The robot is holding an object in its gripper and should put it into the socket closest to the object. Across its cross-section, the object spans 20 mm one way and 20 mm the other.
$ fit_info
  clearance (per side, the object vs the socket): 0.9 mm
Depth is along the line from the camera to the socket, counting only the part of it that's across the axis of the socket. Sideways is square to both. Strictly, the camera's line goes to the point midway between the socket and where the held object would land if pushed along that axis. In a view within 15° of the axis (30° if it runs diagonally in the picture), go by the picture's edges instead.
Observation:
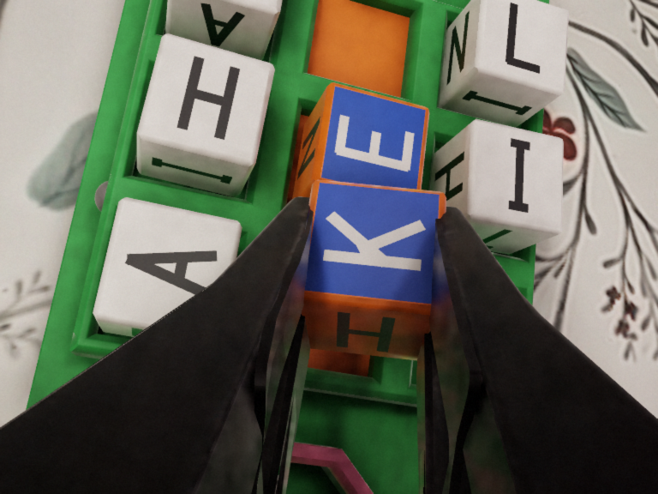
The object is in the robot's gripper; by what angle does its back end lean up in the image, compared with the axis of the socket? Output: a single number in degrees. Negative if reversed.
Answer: 20.9

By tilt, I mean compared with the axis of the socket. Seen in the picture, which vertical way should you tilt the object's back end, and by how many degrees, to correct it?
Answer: Down, 20.9°

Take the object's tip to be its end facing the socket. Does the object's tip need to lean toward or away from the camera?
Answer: It needs to lean toward the camera.

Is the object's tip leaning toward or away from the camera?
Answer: It's leaning away from the camera.

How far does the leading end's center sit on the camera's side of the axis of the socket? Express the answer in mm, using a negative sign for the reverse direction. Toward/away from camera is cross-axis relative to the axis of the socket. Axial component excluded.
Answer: -1.8

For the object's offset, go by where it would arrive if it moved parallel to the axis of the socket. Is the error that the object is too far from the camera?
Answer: Yes

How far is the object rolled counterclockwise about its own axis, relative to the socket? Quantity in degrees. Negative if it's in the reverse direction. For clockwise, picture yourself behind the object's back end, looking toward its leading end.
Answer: -1.0

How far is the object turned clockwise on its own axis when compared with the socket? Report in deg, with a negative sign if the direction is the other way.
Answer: 1.0

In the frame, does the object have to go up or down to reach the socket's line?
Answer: It has to go up in the frame.
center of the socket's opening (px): [328, 311]
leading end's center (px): [366, 299]
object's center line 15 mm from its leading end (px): [372, 257]
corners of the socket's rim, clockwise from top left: [277, 239], [393, 262], [379, 382], [257, 363]
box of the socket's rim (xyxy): [257, 239, 393, 382]
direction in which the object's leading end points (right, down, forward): [0.00, 0.48, 0.88]
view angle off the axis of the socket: 17.0°
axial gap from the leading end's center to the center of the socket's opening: 16.6 mm
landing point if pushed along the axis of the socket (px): [338, 312]
